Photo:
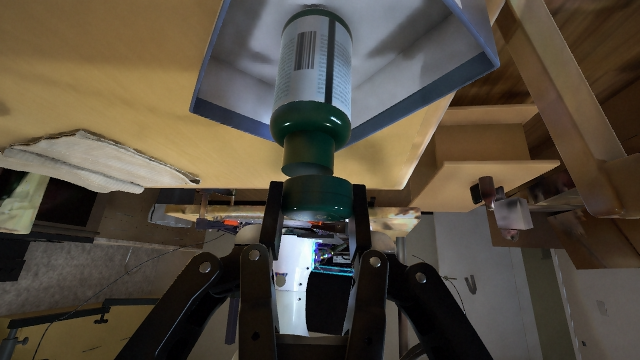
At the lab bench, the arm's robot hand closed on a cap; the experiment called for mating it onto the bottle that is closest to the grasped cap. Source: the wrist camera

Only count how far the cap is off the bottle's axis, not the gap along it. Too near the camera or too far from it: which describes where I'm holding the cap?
Too near the camera.

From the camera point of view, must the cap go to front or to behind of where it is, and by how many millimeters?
To behind, 3.1 mm

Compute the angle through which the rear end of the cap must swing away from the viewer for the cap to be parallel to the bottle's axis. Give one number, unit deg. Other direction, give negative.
-1
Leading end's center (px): (318, 185)
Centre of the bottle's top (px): (307, 172)
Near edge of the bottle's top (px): (307, 162)
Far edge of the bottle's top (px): (307, 180)
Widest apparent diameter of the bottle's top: 53 px
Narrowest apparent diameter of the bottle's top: 18 px
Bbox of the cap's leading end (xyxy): [283, 173, 353, 194]
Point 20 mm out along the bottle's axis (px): (304, 205)
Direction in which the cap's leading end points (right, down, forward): [0.03, -0.95, 0.31]
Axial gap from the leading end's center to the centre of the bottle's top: 8.6 mm
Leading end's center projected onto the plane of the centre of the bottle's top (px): (318, 171)
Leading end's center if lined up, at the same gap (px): (306, 186)
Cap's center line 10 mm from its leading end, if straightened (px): (317, 202)
